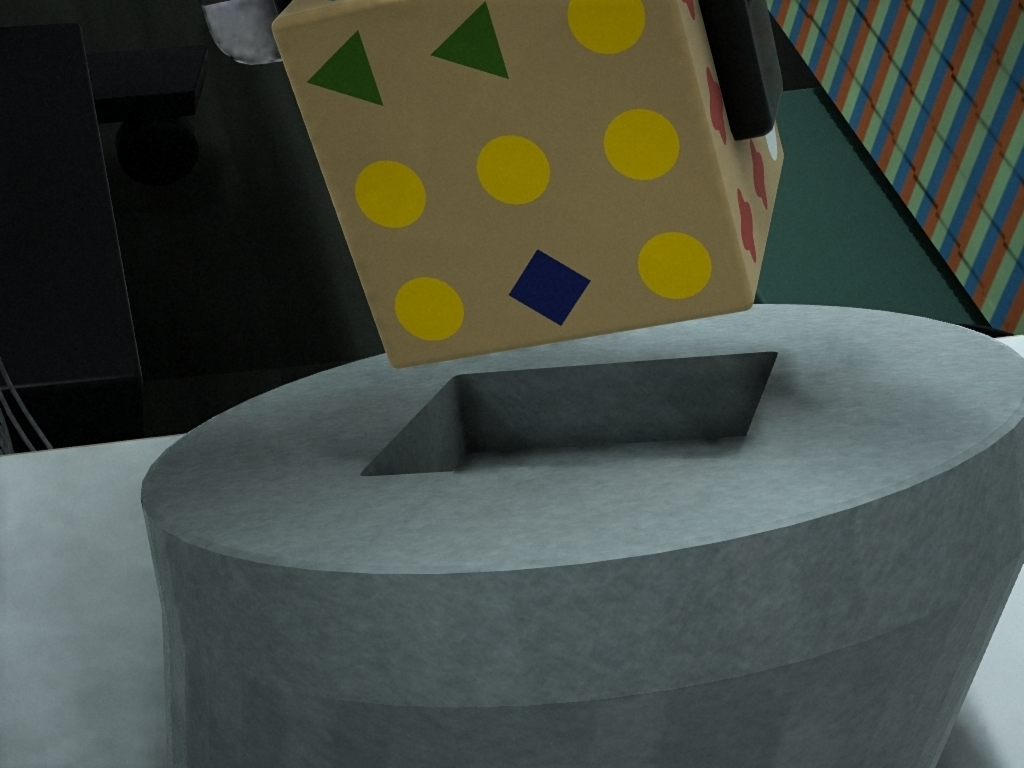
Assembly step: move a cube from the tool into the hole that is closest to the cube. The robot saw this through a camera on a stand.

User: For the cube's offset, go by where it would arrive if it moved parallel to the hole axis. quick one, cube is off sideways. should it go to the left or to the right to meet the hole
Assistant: to the left
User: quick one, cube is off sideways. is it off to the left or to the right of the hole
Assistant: to the right
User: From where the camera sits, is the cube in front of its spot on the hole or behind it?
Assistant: in front
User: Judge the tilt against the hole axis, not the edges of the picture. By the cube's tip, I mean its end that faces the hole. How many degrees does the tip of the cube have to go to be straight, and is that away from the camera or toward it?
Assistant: 12°, toward the camera
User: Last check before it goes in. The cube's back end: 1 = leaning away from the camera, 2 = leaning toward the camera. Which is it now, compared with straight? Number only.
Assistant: 2
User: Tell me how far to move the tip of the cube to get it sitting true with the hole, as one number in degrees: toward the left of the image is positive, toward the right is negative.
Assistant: 9°
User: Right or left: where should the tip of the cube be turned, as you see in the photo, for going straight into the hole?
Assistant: left
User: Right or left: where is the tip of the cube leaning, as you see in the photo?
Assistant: right
